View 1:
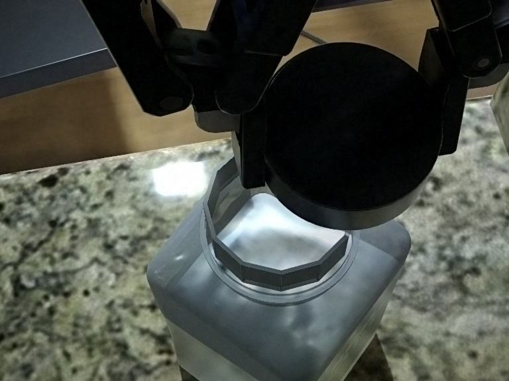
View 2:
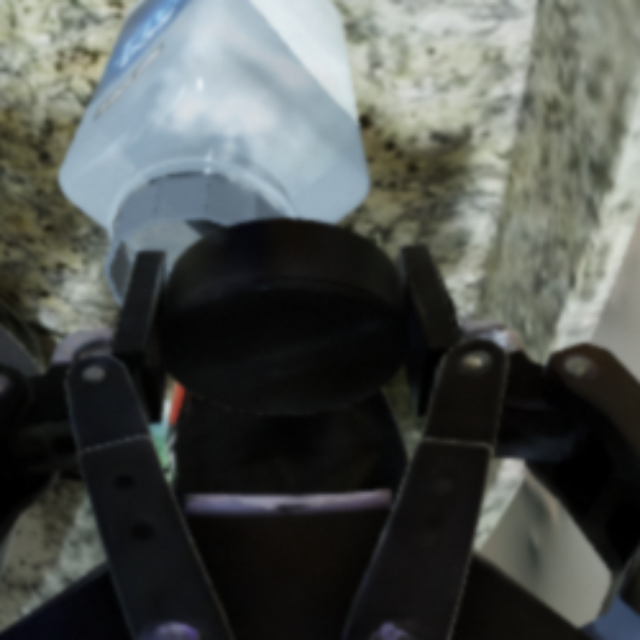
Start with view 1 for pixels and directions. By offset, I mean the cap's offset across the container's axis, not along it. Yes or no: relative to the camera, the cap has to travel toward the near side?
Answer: Yes

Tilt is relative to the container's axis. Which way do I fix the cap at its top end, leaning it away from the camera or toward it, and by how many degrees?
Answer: Away from the camera, 4°

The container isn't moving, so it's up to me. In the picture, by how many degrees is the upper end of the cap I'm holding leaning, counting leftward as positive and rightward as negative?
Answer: -2°

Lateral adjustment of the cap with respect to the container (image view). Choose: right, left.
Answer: Left

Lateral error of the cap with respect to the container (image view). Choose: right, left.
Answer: Right

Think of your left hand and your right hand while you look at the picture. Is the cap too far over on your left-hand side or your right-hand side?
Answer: It's too far over on the right-hand side.
